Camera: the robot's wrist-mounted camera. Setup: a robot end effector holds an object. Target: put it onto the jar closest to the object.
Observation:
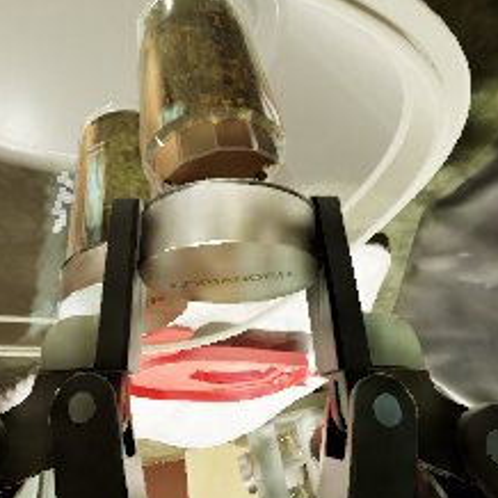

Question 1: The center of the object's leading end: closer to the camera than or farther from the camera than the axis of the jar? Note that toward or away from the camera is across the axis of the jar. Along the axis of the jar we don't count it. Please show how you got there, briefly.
Leading end at (228, 221), jar at (222, 195)
Gap along the axis ≈ 6.6 mm
Pushed straight on, it lands at (224, 200)
Its miss has a component of 4.7 px farther from the camera
Scale that way ≈ 2.23 px/mm
Offset = 4.7 / 2.23 = 2.1 mm
So: farther
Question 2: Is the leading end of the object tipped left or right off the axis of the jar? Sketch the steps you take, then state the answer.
Leading end at (228, 221)
10 mm back along its center line: (229, 260)
If it were straight, that would be at (235, 257)
The difference has a component of 5.7 px left
At about 4.17 px/mm, that's 5.7 / 4.17 = 1.4 mm
Its rear end leans asin(1.4 / 10) = 8° that way, so its leading end points right
So: right
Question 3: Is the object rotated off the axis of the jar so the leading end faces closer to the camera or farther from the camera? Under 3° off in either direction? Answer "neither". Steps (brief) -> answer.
Leading end at (228, 221)
10 mm back along its center line: (229, 260)
If it were straight, that would be at (235, 257)
The difference has a component of 2.5 px farther from the camera
At about 2.04 px/mm, that's 2.5 / 2.04 = 1.2 mm
Its rear end leans asin(1.2 / 10) = 7° that way, so its leading end points closer to the camera
So: closer
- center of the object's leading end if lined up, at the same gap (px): (226, 217)
